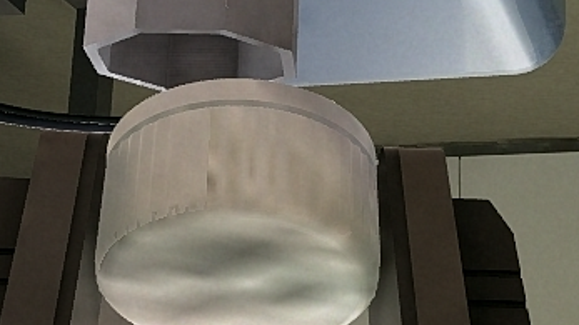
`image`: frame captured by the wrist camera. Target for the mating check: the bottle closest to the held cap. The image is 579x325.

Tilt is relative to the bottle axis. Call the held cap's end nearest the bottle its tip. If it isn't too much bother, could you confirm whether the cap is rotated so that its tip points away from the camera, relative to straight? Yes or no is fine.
Yes
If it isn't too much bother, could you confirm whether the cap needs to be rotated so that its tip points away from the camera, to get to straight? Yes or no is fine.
No
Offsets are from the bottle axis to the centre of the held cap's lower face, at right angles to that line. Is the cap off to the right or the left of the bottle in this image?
The right
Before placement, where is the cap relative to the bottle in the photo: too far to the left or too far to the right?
It's too far to the right.
